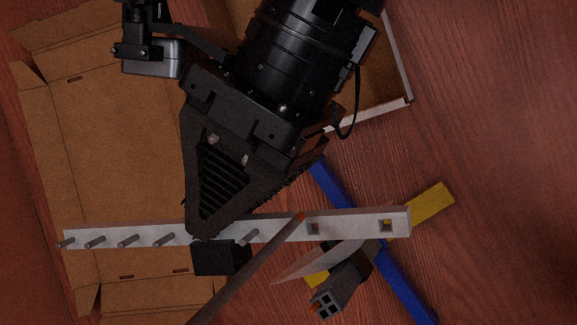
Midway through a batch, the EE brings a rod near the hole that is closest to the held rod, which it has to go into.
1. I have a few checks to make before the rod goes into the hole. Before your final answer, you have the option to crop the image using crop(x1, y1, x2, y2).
crop(250, 160, 350, 260)
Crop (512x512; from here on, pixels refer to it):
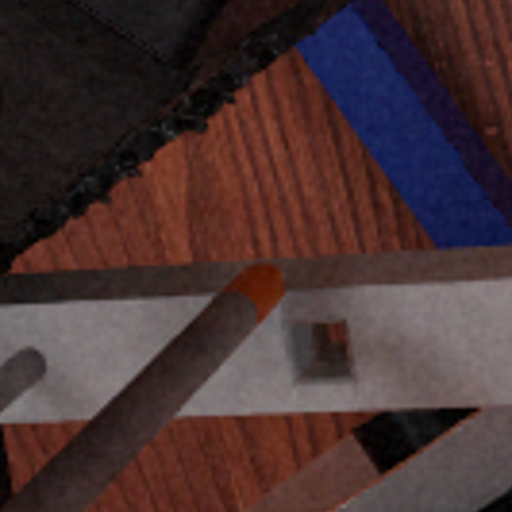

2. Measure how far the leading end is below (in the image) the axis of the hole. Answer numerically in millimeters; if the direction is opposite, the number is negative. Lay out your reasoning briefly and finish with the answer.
Leading end at [271, 276], hole at [319, 351]
Gap along the axis ≈ 0.8 mm
Pushed straight in, it lands at [273, 274]
Its miss has a component of 73.4 px up in the image
Scale that way ≈ 8.97 px/mm
Offset = 73.4 / 8.97 = 8.2 mm
Answer: -8.2

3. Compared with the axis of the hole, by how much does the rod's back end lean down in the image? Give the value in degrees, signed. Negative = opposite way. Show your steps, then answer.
Leading end at [271, 276]
50 mm back along its center line: [117, 434]
If it were straight, that would be at [108, 420]
The difference has a component of 13.3 px down in the image
At about 10.68 px/mm, that's 13.3 / 10.68 = 1.2 mm
Its back end leans asin(1.2 / 50) = 1° that way, so its leading end points up in the image
Answer: 1

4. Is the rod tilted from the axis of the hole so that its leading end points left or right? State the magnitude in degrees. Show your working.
Leading end at [271, 276]
50 mm back along its center line: [117, 434]
If it were straight, that would be at [108, 420]
The difference has a component of 9.1 px right
At about 10.53 px/mm, that's 9.1 / 10.53 = 0.9 mm
Its back end leans asin(0.9 / 50) = 1° that way, so its leading end points left
Answer: 1° left
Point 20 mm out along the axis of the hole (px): [264, 408]
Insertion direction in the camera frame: [0.32, -0.16, 0.93]
